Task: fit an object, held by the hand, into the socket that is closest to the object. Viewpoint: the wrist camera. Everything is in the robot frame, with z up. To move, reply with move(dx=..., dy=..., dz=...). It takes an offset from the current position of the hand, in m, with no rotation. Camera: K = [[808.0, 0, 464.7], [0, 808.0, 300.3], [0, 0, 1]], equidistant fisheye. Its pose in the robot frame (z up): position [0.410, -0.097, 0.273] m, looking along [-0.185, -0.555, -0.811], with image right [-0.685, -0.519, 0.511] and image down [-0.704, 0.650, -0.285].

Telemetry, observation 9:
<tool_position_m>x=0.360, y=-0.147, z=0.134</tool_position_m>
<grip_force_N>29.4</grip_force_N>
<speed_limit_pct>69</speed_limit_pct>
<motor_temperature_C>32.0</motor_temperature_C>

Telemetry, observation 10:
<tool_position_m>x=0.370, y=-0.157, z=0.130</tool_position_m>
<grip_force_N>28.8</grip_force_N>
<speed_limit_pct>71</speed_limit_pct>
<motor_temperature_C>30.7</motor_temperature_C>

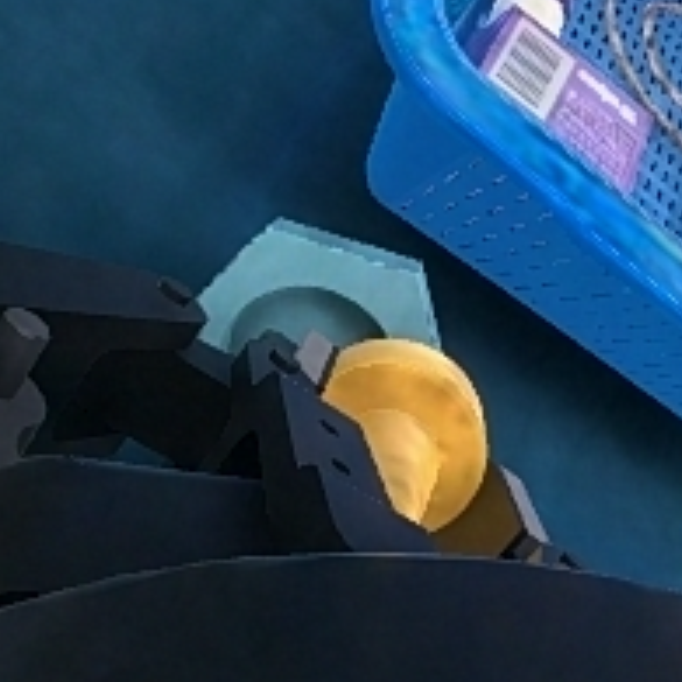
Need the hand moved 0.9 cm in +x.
move(dx=0.009, dy=0.000, dz=0.000)

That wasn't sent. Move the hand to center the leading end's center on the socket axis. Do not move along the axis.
move(dx=0.019, dy=0.007, dz=-0.006)
